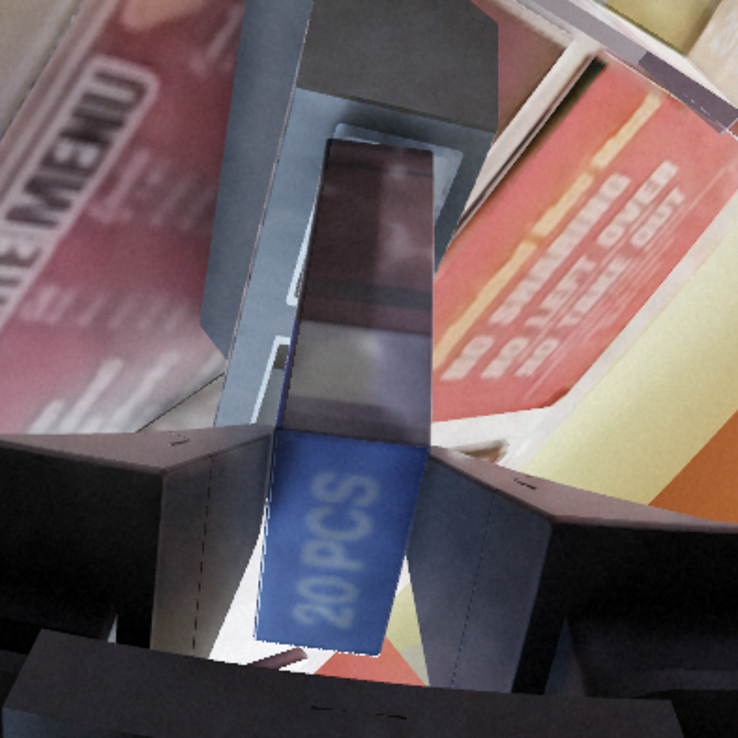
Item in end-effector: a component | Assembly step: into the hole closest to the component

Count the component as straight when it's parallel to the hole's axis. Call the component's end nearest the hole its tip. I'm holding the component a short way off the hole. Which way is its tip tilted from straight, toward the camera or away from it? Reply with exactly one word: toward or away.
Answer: away
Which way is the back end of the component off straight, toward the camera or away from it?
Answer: Toward the camera, by 14.3°.
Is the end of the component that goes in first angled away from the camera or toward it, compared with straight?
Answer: away
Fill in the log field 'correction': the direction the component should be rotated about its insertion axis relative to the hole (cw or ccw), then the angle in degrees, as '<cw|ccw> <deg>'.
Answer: cw 7.3
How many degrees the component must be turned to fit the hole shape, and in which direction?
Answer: 7.3° clockwise
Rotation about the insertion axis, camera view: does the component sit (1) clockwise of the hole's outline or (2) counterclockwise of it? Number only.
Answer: 2
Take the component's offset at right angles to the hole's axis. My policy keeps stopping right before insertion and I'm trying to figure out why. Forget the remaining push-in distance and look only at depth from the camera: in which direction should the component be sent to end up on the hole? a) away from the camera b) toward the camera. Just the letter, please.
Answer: a
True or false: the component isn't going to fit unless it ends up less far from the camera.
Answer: False
